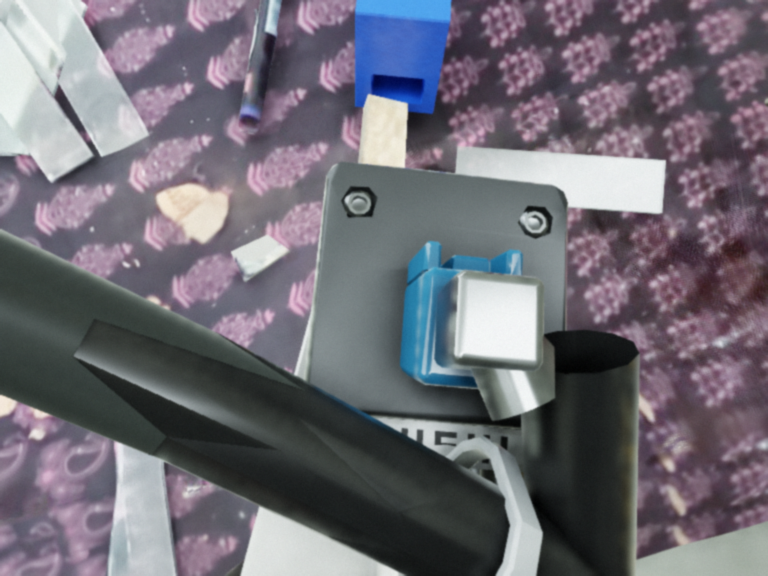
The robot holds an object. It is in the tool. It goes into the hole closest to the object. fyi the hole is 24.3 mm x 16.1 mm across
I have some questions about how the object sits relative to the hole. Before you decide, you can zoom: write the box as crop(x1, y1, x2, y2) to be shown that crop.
crop(330, 50, 450, 170)
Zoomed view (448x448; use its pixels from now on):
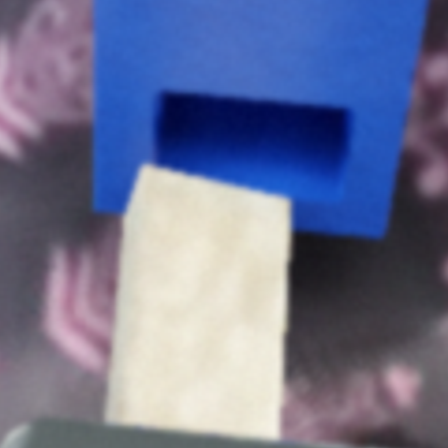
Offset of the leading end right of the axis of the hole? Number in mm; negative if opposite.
-4.7
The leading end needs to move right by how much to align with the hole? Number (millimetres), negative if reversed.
+4.7
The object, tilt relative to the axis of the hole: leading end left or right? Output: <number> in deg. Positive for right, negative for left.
-1
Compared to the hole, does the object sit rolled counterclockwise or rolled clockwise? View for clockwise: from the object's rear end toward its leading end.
clockwise
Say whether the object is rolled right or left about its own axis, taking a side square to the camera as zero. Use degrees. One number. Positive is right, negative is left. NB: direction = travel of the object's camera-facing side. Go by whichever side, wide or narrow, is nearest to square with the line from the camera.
+12
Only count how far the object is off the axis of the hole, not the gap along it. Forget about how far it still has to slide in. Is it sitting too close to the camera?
No
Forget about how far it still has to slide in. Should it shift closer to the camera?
Yes
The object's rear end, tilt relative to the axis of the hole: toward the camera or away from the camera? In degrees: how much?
toward, 1°
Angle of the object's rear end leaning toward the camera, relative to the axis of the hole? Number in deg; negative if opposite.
+1
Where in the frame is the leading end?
(207, 209)
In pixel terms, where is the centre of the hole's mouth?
(251, 148)
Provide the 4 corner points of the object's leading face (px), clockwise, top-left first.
(143, 160), (292, 196), (267, 255), (123, 221)
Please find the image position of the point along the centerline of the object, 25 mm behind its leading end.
(195, 367)
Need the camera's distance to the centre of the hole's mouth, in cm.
26.9 cm
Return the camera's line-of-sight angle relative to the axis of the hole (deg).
47°
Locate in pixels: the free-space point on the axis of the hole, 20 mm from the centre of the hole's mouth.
(239, 277)
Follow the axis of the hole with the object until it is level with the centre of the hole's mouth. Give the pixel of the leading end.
(209, 191)
